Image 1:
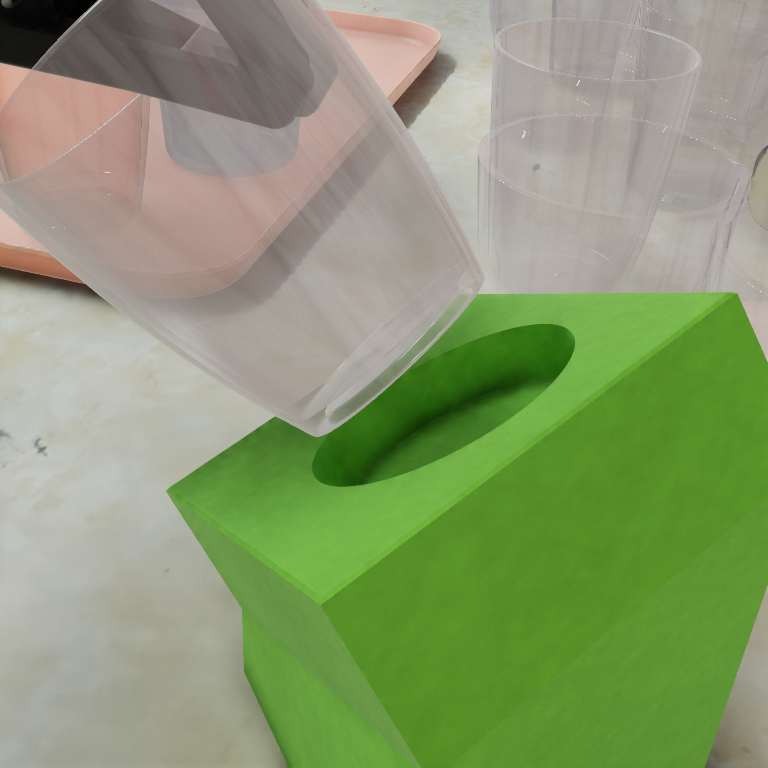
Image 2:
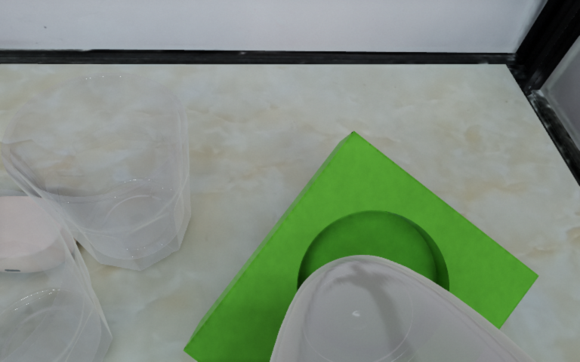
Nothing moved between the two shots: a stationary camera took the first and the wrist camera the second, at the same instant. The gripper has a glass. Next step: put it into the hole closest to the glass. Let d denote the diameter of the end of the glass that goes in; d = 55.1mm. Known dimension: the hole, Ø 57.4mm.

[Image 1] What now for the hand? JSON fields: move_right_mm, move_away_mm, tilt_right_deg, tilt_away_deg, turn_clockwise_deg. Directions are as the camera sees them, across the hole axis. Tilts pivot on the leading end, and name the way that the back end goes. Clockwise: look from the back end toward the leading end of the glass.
{"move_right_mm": 2.9, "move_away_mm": -11.1, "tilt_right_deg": 15, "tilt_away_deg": -8, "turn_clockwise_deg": 0}
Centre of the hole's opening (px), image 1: (440, 400)
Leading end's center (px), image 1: (399, 356)
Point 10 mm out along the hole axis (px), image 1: (416, 357)
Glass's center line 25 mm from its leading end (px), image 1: (314, 266)
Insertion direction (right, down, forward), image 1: [0.47, 0.84, 0.27]
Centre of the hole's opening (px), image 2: (373, 287)
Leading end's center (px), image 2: (357, 316)
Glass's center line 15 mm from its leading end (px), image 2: (367, 343)
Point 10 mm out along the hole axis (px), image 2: (380, 293)
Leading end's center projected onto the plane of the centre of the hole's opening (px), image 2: (352, 309)
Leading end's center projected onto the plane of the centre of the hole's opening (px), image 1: (419, 392)
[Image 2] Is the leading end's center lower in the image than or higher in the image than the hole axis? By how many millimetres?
8.2 mm lower
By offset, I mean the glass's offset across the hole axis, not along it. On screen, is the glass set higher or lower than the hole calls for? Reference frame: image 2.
lower
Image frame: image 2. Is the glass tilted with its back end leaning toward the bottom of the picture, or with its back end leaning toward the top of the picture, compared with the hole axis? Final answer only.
Down
